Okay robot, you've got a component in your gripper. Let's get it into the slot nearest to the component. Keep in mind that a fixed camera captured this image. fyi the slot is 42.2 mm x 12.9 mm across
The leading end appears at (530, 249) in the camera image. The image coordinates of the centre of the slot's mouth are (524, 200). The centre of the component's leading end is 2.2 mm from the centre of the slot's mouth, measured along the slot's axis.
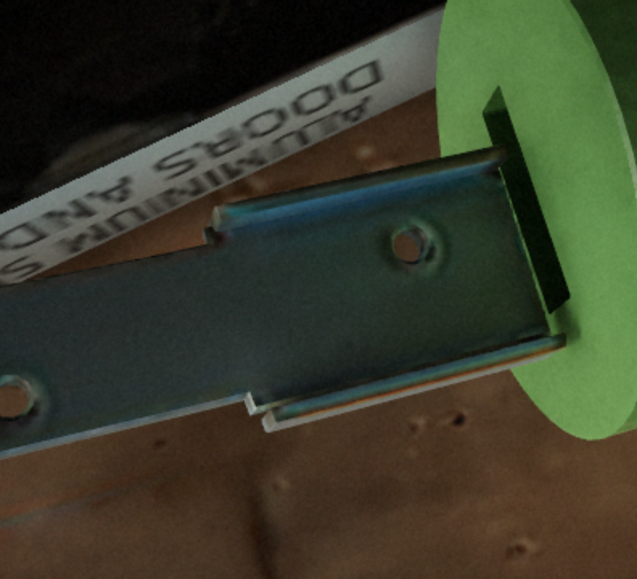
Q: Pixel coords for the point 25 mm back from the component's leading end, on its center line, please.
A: (405, 278)
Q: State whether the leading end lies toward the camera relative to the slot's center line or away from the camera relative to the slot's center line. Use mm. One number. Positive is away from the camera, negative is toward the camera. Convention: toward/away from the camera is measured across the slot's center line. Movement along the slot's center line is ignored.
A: -3
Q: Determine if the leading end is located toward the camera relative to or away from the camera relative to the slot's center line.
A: toward
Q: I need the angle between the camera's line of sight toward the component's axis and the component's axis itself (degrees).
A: 64.8°
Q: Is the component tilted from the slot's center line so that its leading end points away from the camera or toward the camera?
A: away
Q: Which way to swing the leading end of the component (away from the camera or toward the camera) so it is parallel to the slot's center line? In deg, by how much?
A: toward, 4.1°
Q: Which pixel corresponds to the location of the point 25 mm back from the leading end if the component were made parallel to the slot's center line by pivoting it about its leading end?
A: (402, 280)
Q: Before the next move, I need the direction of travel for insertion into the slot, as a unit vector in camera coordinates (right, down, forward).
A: [0.92, -0.23, 0.31]
